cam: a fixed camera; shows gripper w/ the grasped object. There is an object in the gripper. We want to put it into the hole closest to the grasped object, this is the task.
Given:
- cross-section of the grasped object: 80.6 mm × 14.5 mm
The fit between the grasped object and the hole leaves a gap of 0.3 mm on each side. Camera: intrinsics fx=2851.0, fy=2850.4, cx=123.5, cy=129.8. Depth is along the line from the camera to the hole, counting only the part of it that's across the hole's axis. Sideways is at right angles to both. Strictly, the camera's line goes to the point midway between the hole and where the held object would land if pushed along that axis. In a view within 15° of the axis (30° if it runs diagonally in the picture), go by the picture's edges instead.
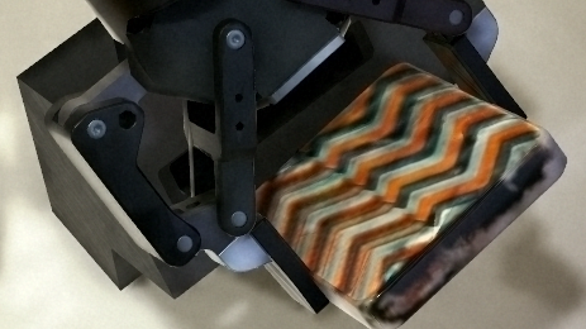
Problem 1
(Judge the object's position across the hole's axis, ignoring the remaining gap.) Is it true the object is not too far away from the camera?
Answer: No
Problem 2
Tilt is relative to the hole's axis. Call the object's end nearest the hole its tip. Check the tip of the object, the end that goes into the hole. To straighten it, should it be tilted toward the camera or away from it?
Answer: Toward the camera
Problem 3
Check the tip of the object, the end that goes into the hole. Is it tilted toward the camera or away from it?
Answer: Away from it
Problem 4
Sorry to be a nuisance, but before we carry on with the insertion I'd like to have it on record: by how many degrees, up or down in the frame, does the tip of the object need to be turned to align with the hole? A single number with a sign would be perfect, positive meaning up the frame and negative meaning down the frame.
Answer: +2°
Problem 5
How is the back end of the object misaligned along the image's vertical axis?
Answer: Tilted up
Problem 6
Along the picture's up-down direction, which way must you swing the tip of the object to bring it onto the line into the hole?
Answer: Upward
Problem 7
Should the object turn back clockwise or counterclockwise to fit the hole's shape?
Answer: clockwise
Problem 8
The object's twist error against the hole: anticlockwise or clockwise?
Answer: The twist error is anticlockwise.
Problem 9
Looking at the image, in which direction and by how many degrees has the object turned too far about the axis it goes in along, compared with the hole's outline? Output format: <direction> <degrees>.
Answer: counterclockwise 7
